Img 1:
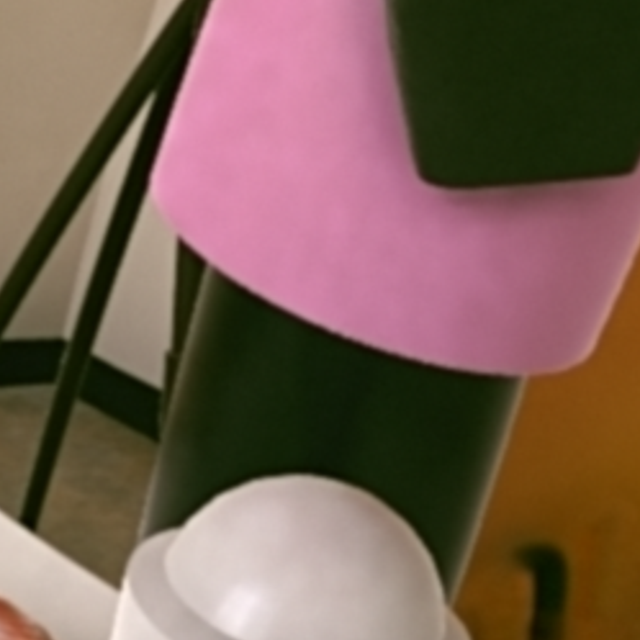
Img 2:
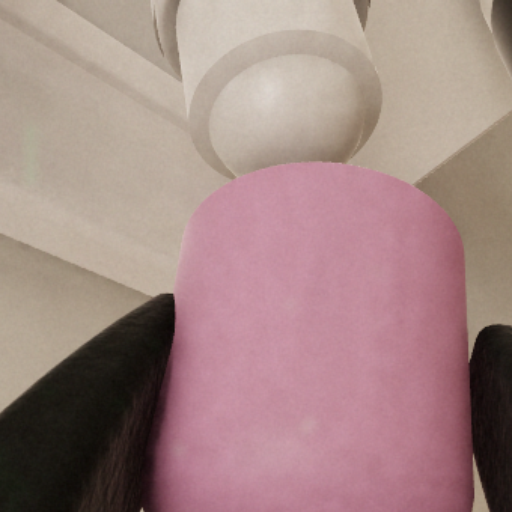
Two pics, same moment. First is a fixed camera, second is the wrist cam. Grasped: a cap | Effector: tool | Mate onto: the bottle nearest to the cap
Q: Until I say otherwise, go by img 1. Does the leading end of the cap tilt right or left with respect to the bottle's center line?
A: Left

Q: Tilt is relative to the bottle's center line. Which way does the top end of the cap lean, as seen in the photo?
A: Right

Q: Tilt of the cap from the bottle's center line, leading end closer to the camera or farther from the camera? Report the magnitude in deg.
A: 12 degrees farther

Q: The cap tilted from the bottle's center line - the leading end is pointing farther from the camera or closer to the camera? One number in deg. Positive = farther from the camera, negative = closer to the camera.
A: 12

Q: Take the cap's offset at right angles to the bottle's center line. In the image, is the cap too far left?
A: Yes

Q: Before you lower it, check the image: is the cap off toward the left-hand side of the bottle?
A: Yes

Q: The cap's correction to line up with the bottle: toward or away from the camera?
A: Away
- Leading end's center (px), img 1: (376, 251)
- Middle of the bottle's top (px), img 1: (335, 491)
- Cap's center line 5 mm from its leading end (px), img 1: (398, 194)
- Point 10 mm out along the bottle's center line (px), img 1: (367, 380)
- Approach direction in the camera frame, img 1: [-0.28, 0.96, -0.07]
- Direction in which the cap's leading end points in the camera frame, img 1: [-0.37, 0.92, 0.14]
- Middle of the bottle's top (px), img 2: (298, 168)
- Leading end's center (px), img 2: (320, 264)
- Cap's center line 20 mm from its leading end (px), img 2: (311, 396)
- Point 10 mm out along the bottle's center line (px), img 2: (310, 218)
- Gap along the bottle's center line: 20.5 mm
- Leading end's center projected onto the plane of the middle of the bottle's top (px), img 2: (295, 155)
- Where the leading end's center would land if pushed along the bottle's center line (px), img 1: (307, 489)

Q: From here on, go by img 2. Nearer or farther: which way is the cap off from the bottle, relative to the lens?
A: Nearer
